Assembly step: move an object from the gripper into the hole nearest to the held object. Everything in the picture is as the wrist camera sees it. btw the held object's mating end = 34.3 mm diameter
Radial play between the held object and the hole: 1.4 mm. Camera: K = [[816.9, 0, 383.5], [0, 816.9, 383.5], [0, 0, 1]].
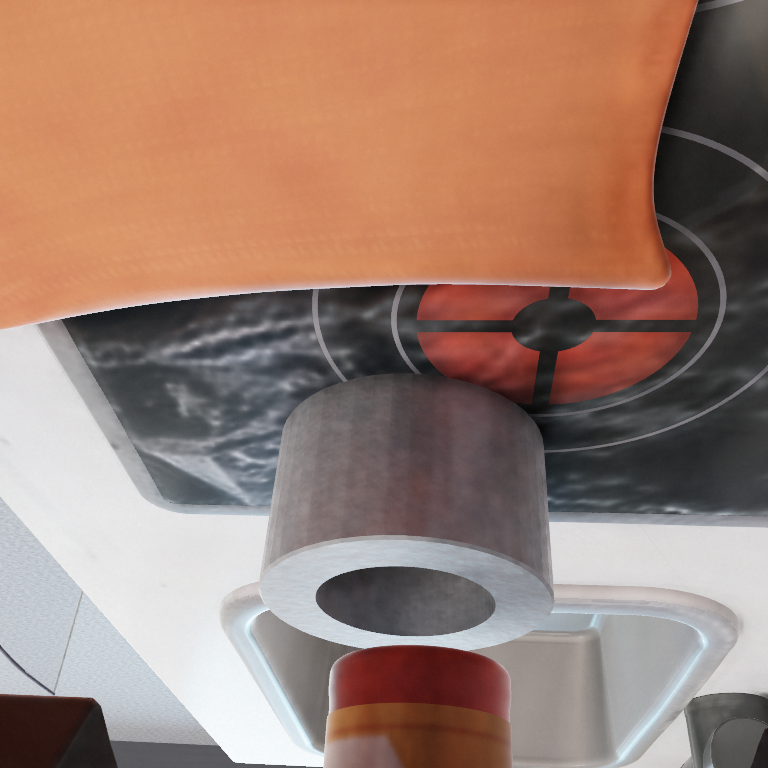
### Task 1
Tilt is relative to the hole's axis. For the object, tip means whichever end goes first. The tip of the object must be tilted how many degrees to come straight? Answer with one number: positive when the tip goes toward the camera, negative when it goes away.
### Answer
-3°

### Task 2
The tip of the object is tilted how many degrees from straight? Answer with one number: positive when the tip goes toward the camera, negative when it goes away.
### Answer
+3°

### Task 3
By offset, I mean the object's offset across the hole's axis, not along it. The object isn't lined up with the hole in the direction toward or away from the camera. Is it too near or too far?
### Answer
Too near

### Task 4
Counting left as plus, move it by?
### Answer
3.5 mm
